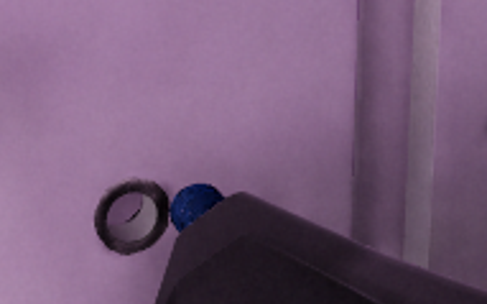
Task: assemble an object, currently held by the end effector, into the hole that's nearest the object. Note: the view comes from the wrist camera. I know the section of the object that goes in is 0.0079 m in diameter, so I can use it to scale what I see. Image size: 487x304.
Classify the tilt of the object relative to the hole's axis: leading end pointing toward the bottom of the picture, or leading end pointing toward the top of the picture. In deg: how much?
Hard to tell from this view: somewhere between 9° up and 21° down. A closer look or another angle would help.

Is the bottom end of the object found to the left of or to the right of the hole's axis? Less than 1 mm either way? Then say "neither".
right

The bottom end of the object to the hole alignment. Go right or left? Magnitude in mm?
3.2 mm left

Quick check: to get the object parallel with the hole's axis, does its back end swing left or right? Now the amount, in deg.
Unclear from this view: somewhere between 7° left and 23° right. I'd look again from closer, or from another side.

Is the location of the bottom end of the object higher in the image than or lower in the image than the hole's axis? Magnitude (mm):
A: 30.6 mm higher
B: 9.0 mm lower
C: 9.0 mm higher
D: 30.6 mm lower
C

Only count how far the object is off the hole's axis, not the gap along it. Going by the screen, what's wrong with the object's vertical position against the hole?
It's high

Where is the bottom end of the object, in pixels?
[196, 208]

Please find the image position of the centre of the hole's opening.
[132, 218]

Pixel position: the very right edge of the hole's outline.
[158, 215]

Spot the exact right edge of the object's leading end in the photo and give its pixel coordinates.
[222, 205]

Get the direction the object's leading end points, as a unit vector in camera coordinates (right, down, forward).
[-0.29, -0.23, 0.93]

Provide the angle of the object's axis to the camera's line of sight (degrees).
27

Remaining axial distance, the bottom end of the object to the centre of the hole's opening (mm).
23.1 mm

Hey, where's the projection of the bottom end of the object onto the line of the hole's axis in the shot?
[174, 271]

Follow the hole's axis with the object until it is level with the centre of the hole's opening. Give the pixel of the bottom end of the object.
[151, 162]
